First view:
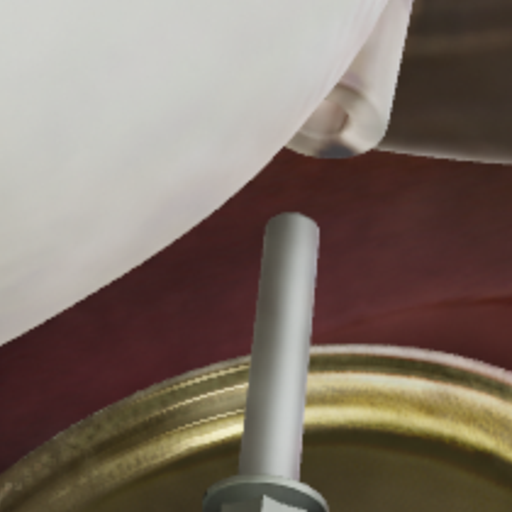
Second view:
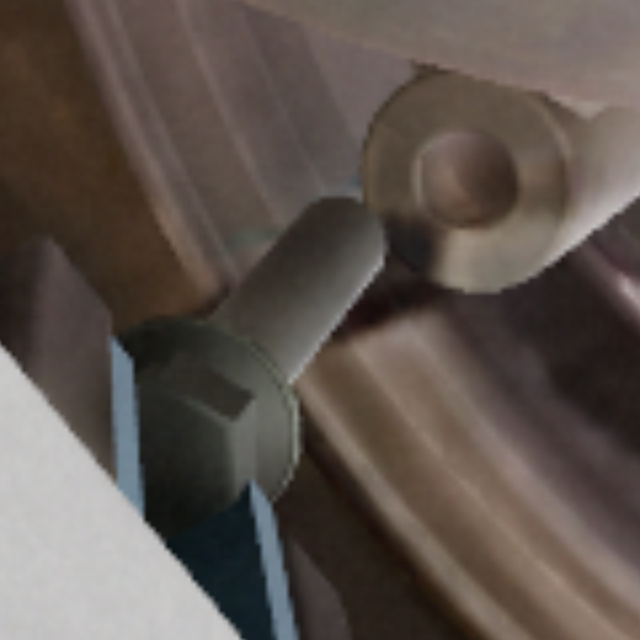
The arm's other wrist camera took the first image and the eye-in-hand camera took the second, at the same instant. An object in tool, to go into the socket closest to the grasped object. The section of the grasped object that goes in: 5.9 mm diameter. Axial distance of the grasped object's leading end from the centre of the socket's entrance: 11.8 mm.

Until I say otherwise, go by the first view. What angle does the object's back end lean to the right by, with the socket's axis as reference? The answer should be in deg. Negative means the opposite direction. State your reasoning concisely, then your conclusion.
Leading end at [292, 226]
30 mm back along its center line: [269, 469]
If it were straight, that would be at [238, 474]
The difference has a component of 28.6 px to the right
At about 10.25 px/mm, that's 28.6 / 10.25 = 2.8 mm
Its back end leans asin(2.8 / 30) = 5° that way, so its leading end points to the left
Answer: +5

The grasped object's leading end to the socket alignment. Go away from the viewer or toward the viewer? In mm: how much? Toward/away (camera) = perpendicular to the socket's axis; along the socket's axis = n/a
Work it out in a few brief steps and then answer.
The first view: leading end at [292, 226], socket at [319, 119]
The second view: leading end at [342, 237], socket at [466, 182]
Let g be the gap along the axis, d the offset away from the first view's camera, and s the offset to the right in the first view
s ≈ -0.4 mm
In the first view it looks 12.1 mm out along the axis: 0.79 g + 0.62 d = 12.1
In the second view it looks 8.3 mm out along the axis: 0.37 g + 0.9 d + 0.24 s = 8.3
Solving: g = 11.8 mm, d = 4.5 mm
Answer: toward, 4.5 mm

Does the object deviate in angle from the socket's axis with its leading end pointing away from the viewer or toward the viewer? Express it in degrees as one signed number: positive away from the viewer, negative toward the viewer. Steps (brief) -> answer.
If it were straight, the object would be seen about 56° from end-on
It's seen about 52° from end-on
Its back end leans 56 - 52 = 4° toward the viewer, so its leading end points away from the viewer
Answer: +4
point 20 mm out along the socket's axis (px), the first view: [287, 266]
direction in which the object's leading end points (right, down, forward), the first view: [0.08, -0.71, 0.70]
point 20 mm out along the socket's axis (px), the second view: [365, 252]
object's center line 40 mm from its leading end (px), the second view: [158, 461]
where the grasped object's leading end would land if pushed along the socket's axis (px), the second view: [402, 197]
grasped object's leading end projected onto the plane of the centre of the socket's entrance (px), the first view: [311, 142]

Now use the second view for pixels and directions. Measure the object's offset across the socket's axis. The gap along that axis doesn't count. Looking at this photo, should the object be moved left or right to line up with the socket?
It should be moved right.

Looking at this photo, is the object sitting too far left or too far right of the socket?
It's sitting too far left.

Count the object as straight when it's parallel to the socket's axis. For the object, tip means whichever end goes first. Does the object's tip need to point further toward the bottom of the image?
Yes

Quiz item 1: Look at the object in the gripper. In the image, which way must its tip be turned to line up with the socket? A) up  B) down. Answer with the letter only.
B

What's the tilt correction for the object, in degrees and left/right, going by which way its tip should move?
6° right

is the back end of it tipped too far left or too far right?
right
